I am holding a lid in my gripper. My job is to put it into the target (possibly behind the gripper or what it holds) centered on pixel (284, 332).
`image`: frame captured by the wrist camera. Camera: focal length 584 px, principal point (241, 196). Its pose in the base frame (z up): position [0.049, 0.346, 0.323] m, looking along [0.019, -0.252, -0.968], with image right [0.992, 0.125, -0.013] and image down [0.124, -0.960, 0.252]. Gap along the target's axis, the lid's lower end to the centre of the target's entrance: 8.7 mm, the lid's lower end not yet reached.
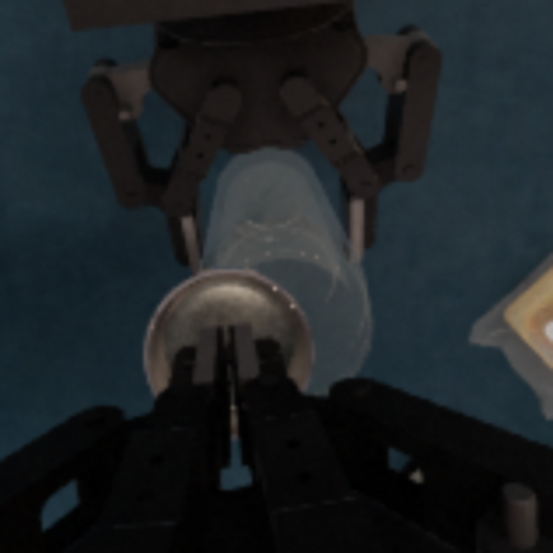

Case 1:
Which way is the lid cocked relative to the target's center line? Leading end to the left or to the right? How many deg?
left, 2°
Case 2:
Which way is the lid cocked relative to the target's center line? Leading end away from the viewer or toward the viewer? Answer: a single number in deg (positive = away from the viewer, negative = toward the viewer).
15
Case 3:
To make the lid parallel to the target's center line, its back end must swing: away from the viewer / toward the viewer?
away
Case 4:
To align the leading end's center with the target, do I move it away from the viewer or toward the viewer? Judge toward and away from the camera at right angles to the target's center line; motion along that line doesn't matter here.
away
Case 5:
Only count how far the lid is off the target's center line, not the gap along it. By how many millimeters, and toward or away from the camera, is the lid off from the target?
3 mm toward the camera.
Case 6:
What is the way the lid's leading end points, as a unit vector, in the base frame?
[0.00, -0.26, -0.96]
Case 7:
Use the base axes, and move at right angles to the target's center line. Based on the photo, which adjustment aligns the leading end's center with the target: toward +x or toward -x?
+x
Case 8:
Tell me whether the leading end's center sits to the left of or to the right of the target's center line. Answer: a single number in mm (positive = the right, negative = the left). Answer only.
-19
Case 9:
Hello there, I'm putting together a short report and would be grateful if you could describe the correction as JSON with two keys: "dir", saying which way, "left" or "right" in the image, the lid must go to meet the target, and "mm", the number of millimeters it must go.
{"dir": "right", "mm": 19}
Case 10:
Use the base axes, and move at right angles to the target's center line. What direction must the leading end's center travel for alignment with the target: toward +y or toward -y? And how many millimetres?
0 mm
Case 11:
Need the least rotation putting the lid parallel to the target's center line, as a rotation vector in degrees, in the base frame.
[15, 0, 0]
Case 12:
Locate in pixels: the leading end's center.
(228, 337)
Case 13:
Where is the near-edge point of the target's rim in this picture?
(283, 259)
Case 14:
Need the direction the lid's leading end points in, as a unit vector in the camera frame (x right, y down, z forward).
[-0.02, 0.01, 1.00]
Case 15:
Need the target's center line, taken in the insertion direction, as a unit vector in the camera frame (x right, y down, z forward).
[0.01, -0.25, 0.97]
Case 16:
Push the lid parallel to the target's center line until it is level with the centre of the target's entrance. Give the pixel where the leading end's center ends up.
(229, 325)
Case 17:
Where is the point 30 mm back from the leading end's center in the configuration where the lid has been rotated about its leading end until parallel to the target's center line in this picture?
(225, 388)
